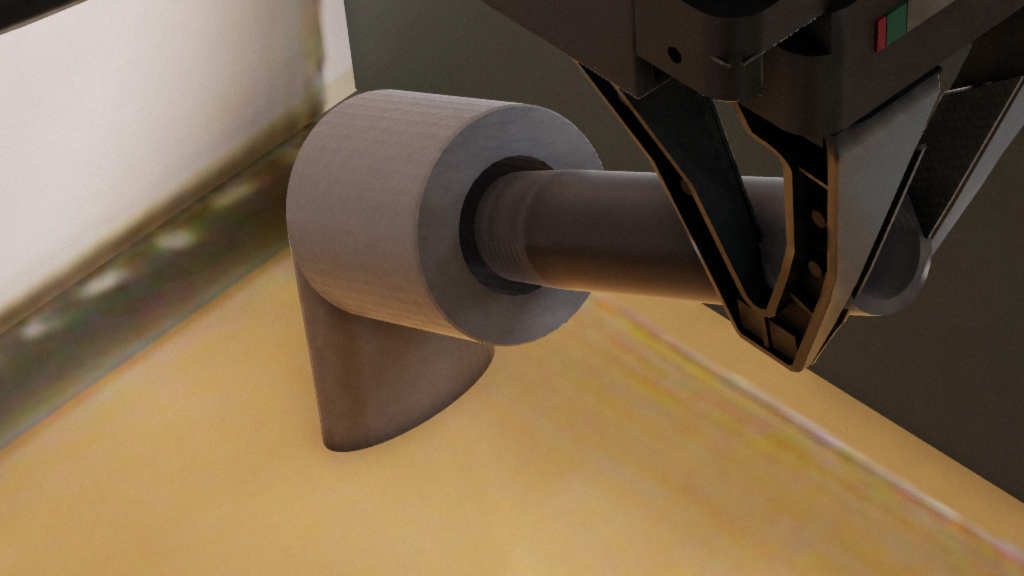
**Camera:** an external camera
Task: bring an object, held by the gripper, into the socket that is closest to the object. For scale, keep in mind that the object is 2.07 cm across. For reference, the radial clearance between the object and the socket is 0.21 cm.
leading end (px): (520, 226)
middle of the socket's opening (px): (517, 225)
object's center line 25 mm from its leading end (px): (602, 231)
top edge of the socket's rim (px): (528, 155)
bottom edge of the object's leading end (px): (512, 280)
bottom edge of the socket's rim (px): (505, 295)
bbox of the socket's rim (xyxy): [458, 155, 573, 295]
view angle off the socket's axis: 36°
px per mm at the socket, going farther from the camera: 4.6
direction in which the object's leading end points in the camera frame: [-0.56, -0.06, 0.83]

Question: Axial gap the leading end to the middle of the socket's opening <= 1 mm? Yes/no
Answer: yes
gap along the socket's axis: 0.8 mm
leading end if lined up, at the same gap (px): (519, 226)
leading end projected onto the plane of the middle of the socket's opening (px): (517, 225)

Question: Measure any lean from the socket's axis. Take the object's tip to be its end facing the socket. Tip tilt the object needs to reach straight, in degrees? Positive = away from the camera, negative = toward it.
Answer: -2°

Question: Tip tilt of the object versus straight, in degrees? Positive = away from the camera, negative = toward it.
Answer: +2°

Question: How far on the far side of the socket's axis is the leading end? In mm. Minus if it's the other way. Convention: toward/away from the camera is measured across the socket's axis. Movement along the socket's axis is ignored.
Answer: 0.1

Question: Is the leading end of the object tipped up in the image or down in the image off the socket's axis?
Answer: down

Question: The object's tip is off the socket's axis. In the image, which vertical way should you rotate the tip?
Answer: Up
